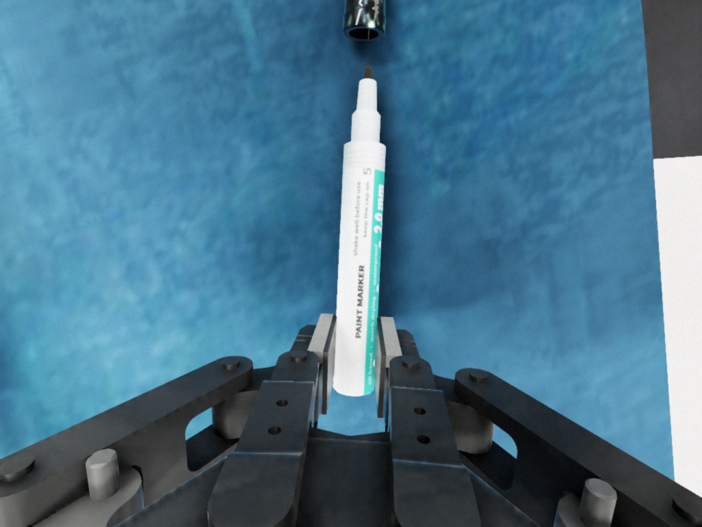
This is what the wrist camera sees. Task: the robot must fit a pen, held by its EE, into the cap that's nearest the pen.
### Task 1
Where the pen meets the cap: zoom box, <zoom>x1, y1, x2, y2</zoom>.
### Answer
<zoom>270, 10, 440, 180</zoom>
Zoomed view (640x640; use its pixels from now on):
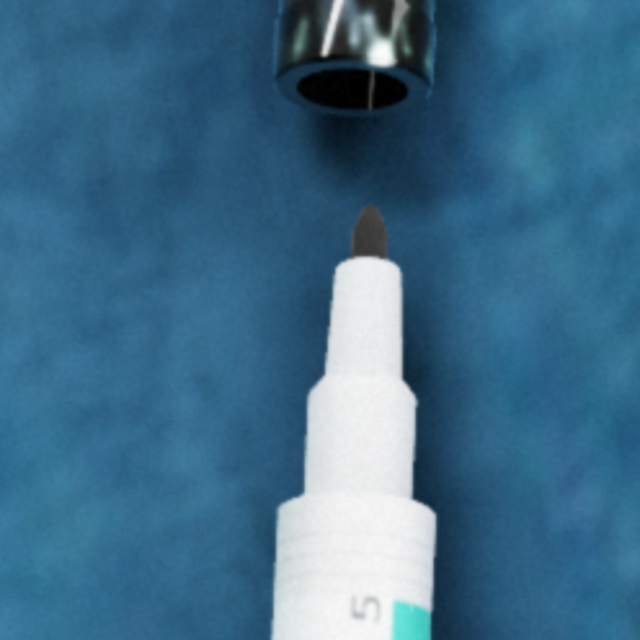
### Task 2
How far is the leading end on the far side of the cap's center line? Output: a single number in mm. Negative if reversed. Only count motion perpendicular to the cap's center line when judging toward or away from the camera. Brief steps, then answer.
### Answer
Leading end at (371, 208), cap at (352, 89)
Gap along the axis ≈ 11.7 mm
Pushed straight in, it lands at (377, 83)
Its miss has a component of 7.6 px closer to the camera
Scale that way ≈ 3.62 px/mm
Offset = 7.6 / 3.62 = 2.1 mm
Final answer: -2.1
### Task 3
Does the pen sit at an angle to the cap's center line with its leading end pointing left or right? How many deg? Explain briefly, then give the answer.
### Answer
Leading end at (371, 208)
30 mm back along its center line: (357, 500)
If it were straight, that would be at (356, 510)
The difference has a component of 0.6 px right
At about 9.41 px/mm, that's 0.6 / 9.41 = 0.1 mm
Its tail end leans asin(0.1 / 30) = 0° that way
Final answer: 0°
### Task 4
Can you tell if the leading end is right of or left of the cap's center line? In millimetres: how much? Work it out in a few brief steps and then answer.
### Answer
Leading end at (371, 208), cap at (352, 89)
Gap along the axis ≈ 11.7 mm
Pushed straight in, it lands at (377, 83)
Its miss has a component of 24.5 px right
Scale that way ≈ 9.73 px/mm
Offset = 24.5 / 9.73 = 2.5 mm
Final answer: right, 2.5 mm
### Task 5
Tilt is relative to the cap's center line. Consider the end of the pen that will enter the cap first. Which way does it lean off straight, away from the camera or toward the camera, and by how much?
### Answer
Away from the camera, 11°
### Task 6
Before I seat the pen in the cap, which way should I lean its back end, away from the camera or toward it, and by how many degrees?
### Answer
Away from the camera, by 11 degrees.
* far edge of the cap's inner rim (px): (352, 109)
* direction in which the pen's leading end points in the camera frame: [0.05, -1.00, -0.02]
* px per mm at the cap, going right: 9.7
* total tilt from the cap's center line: 11°
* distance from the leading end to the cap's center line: 3.3 mm
